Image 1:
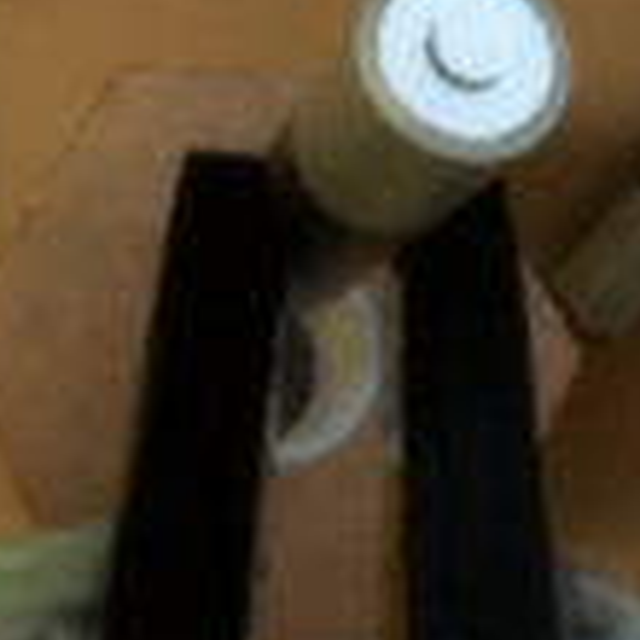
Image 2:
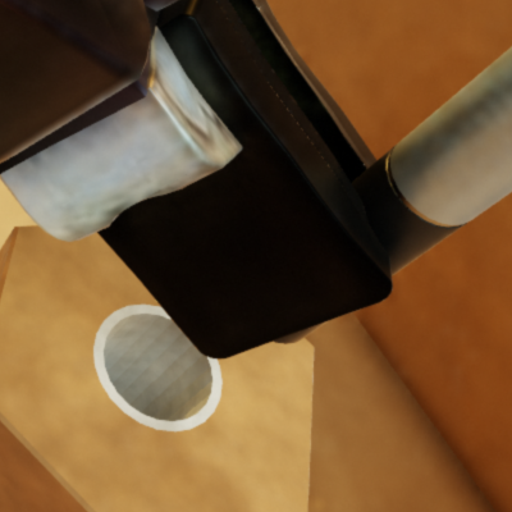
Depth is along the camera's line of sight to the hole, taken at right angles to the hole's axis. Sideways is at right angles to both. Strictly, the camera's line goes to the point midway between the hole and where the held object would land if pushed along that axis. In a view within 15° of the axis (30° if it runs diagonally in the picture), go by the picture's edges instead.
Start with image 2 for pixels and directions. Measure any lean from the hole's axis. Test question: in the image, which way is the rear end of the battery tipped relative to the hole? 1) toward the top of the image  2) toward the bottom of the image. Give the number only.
2

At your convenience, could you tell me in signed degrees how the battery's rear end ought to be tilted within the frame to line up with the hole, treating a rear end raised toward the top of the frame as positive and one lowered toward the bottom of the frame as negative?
+3.0°

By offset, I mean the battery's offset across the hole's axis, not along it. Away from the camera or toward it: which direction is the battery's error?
Away from the camera.

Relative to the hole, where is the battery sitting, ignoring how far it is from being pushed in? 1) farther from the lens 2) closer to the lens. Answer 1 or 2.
1

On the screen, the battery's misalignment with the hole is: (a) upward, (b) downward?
(b) downward

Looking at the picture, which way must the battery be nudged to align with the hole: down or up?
Up

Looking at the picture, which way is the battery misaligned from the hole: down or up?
Down
